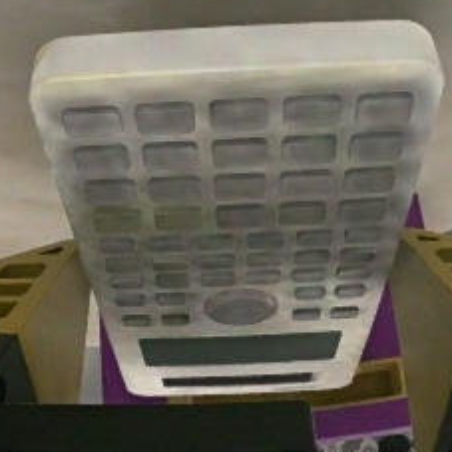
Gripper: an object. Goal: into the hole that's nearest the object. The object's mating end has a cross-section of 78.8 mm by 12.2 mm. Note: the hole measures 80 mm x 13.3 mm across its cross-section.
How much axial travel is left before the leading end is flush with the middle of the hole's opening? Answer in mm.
Unclear from nearly end-on: about 4 to 32 mm. A look from the side would settle it.
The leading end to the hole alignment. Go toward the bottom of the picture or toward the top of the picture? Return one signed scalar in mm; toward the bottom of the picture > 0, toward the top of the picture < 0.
4
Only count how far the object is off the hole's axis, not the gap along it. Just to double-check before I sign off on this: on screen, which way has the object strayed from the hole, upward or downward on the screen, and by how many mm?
Upward, 4 mm
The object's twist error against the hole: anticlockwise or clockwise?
The twist error is clockwise.
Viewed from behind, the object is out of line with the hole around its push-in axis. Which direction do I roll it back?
Counterclockwise
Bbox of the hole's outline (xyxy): [188, 360, 403, 420]
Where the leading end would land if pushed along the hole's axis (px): (239, 384)
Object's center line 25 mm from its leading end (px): (239, 352)
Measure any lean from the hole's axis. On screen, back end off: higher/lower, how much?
Higher, 11°
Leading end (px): (239, 379)
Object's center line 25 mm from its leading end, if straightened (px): (239, 366)
